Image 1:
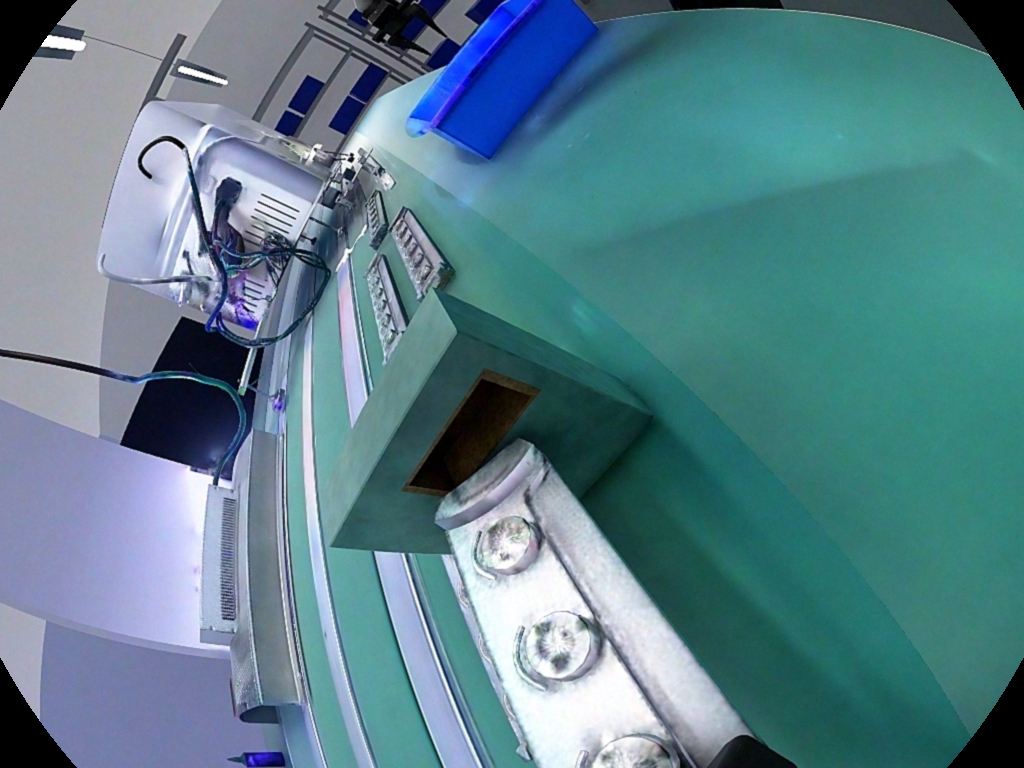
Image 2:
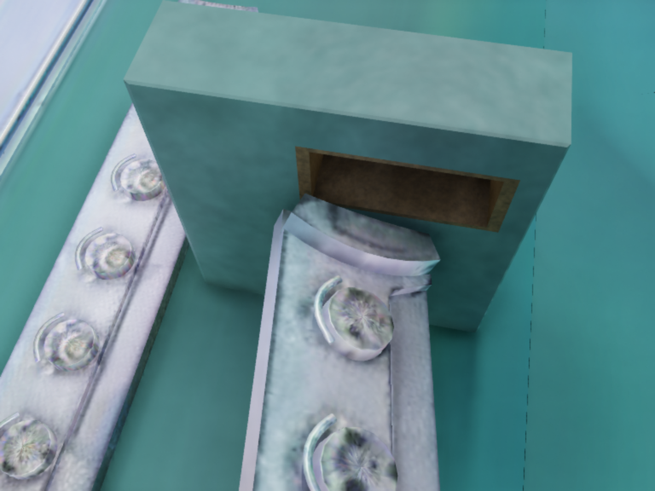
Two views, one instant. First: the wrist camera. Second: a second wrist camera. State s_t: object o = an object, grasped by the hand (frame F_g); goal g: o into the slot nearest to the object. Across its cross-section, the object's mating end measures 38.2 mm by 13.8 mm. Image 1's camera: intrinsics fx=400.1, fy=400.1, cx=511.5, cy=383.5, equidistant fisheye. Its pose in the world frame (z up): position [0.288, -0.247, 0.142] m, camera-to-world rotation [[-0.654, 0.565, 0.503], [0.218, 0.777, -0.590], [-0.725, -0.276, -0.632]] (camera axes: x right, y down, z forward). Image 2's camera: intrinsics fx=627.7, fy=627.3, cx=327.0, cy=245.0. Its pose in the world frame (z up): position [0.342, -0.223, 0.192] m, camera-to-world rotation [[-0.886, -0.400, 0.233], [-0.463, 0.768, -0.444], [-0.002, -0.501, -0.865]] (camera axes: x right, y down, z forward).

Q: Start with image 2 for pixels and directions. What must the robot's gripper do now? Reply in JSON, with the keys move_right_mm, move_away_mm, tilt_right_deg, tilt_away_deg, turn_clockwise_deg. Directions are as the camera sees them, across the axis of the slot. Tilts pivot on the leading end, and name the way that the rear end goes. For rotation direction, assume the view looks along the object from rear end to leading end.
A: {"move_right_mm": 8.6, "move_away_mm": -12.2, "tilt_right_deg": -9, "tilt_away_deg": 10, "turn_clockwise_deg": -23}
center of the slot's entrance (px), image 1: (467, 443)
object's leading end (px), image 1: (488, 481)
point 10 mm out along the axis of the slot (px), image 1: (479, 467)
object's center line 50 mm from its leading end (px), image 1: (555, 608)
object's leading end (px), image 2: (356, 231)
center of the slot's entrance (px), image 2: (401, 191)
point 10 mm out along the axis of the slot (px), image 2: (394, 227)
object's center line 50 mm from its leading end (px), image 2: (353, 424)
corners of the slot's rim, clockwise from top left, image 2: (308, 152), (504, 181), (486, 227), (311, 199)
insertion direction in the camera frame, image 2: [0.20, -0.85, 0.49]
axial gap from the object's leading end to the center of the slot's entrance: 6 mm
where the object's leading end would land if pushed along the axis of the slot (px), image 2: (360, 212)
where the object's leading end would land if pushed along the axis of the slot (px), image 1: (482, 469)
